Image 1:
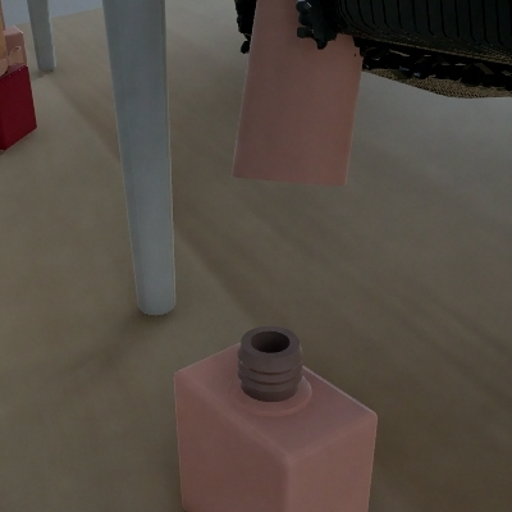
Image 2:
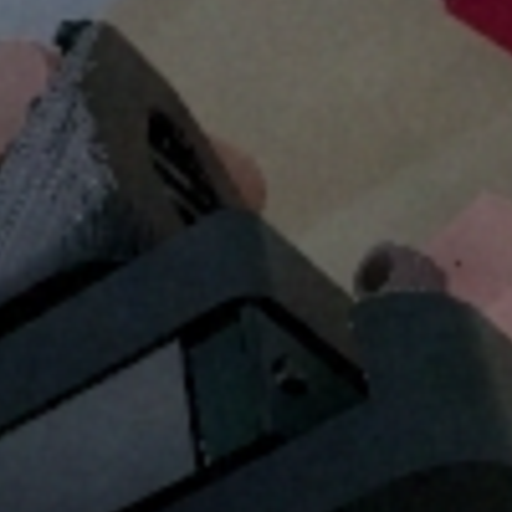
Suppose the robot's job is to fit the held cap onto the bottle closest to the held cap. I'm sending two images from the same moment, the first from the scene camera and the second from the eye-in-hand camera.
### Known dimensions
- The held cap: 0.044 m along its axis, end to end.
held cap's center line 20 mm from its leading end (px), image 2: [123, 160]
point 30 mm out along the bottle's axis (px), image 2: [215, 190]
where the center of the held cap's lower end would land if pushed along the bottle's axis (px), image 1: [283, 339]
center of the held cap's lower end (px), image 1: [287, 181]
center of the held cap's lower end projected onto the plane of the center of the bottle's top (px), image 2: [375, 287]
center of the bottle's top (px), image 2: [376, 272]
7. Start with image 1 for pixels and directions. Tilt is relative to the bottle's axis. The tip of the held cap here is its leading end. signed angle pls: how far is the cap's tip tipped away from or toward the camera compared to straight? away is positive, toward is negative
-23°
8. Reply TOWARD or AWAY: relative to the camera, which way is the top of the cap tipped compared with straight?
AWAY
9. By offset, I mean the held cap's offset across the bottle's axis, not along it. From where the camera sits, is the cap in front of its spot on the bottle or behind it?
behind
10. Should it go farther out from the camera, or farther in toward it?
Farther in toward the camera, 1 mm.
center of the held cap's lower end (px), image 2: [210, 203]
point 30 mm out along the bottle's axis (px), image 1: [272, 186]
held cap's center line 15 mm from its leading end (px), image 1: [301, 82]
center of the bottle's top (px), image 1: [270, 341]
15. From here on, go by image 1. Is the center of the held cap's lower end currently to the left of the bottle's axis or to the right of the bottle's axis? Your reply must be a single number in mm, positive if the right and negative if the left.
2
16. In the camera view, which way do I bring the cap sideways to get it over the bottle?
To the left
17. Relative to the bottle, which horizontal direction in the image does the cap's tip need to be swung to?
Right
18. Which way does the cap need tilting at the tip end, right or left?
Right
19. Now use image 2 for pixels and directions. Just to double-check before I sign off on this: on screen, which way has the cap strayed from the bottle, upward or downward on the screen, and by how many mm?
Downward, 2 mm
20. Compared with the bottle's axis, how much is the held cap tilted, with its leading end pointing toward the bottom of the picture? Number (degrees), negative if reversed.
-1
